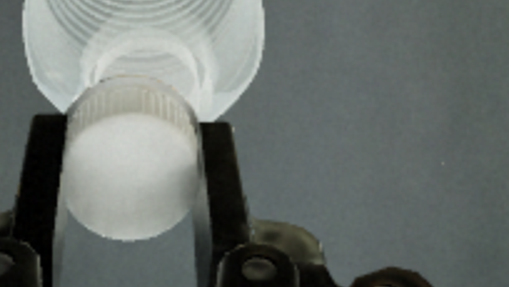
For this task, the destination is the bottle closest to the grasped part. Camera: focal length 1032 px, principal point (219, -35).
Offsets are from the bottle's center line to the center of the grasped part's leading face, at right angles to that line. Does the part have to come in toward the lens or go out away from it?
in

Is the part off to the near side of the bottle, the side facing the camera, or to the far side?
far

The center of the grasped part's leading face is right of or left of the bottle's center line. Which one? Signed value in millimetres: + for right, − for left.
-3

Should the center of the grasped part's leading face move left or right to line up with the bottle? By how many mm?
right, 3 mm

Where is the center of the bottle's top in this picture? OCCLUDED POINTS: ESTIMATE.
(147, 99)

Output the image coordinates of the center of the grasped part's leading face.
(130, 138)

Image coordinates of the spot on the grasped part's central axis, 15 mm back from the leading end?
(130, 176)

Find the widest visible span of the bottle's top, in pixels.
108 px

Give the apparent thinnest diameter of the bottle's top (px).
99 px

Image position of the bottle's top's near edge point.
(146, 48)

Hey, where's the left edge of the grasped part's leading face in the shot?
(58, 140)

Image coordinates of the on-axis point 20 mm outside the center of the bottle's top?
(148, 140)

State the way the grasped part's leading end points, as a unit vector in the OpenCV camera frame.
[-0.09, -0.29, 0.95]

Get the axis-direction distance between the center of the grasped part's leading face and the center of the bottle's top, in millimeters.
15 mm

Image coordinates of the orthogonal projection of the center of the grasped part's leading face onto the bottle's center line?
(147, 128)

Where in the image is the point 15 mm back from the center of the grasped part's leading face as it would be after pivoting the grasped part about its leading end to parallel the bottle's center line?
(129, 174)

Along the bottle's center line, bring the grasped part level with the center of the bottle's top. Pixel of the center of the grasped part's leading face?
(130, 108)
